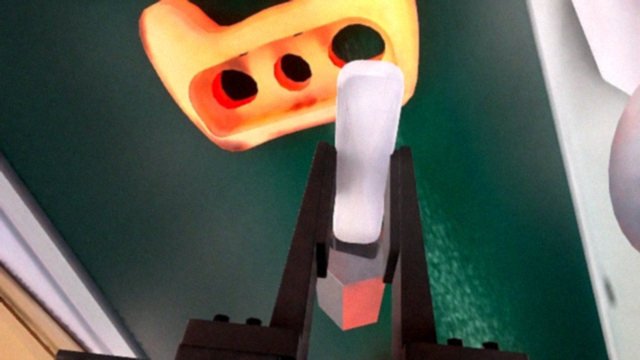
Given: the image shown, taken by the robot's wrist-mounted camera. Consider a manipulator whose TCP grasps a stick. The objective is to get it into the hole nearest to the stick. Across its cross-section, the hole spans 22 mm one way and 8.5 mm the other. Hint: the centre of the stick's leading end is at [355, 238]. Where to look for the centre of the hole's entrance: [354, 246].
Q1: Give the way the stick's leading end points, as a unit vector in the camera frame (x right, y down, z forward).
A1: [0.01, 0.69, 0.73]
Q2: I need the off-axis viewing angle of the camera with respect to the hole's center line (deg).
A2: 27°
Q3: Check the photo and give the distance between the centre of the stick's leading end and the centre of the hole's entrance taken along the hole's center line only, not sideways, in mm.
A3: 2.4 mm
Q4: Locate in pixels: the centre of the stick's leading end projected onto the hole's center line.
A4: [354, 243]
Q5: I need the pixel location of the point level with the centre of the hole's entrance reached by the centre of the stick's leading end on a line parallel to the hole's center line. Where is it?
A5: [355, 241]
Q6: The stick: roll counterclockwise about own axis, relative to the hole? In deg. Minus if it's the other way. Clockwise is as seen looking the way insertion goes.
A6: 11
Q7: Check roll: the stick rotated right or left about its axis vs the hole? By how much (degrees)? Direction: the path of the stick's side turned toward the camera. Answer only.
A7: right, 11°
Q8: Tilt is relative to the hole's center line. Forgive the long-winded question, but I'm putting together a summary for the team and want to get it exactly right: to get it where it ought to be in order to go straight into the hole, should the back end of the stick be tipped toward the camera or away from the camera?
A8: Toward
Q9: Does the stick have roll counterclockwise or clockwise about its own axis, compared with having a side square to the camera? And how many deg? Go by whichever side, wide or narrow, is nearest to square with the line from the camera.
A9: counterclockwise, 2°
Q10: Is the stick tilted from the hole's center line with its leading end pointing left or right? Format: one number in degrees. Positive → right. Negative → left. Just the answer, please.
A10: -1
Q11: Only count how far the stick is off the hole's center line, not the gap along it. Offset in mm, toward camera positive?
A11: -2.6 mm
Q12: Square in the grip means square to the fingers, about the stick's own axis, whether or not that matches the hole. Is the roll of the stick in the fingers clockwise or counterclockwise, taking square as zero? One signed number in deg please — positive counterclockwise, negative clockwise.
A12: 1
